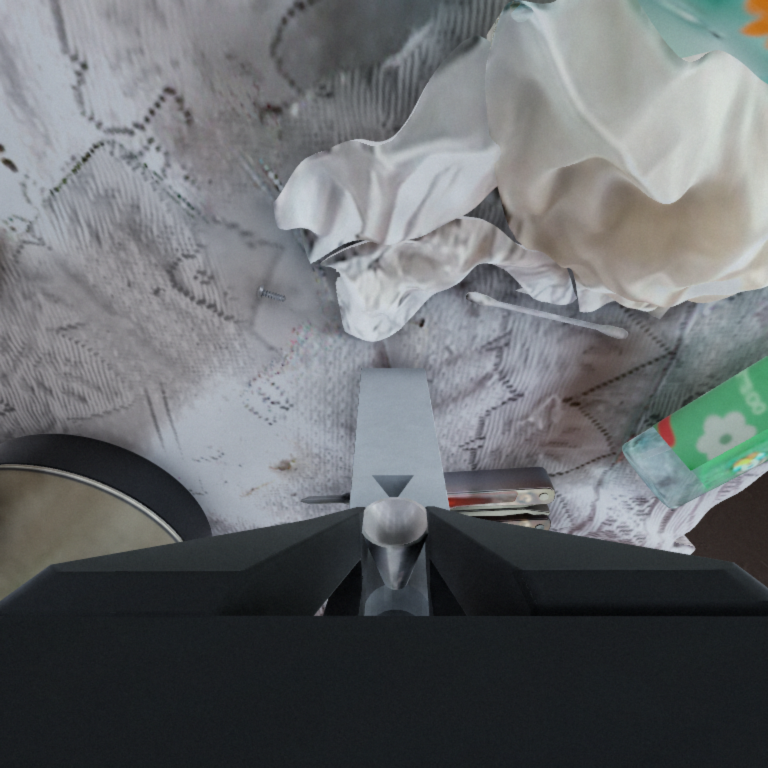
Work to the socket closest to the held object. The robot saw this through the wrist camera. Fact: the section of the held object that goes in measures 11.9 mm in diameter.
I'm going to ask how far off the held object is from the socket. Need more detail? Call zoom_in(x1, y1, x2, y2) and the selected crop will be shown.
zoom_in(300, 490, 490, 680)
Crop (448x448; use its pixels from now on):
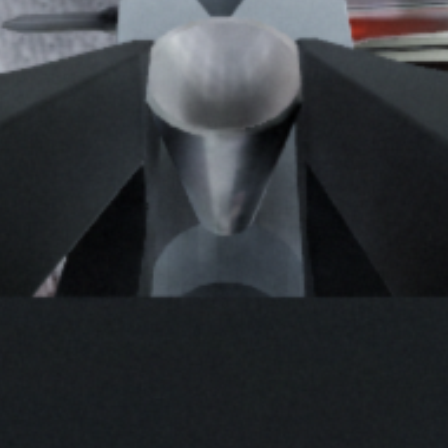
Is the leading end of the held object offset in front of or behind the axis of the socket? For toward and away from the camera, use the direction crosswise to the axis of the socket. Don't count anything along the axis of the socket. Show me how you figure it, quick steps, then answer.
Leading end at (225, 213), socket at (229, 292)
Gap along the axis ≈ 4.6 mm
Pushed straight in, it lands at (225, 241)
Its miss has a component of 50.7 px away from the viewer
Scale that way ≈ 9.31 px/mm
Offset = 50.7 / 9.31 = 5.4 mm
So: behind
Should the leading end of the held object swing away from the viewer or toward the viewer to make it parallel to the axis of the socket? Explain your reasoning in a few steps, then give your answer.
Leading end at (225, 213)
10 mm back along its center line: (226, 140)
If it were straight, that would be at (227, 149)
The difference has a component of 8.6 px away from the viewer
At about 8.7 px/mm, that's 8.6 / 8.7 = 1.0 mm
Its back end leans asin(1.0 / 10) = 6° that way, so its leading end points toward the viewer
So: away
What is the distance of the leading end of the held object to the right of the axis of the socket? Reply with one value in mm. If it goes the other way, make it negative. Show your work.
Leading end at (225, 213), socket at (229, 292)
Gap along the axis ≈ 4.6 mm
Pushed straight in, it lands at (225, 241)
Its miss has a component of 5.8 px to the left
Scale that way ≈ 9.85 px/mm
Offset = 5.8 / 9.85 = 0.6 mm
So: -0.6
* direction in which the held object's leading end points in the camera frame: [0.01, 0.91, 0.43]
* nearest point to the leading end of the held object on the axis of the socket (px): (230, 264)
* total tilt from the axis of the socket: 6°
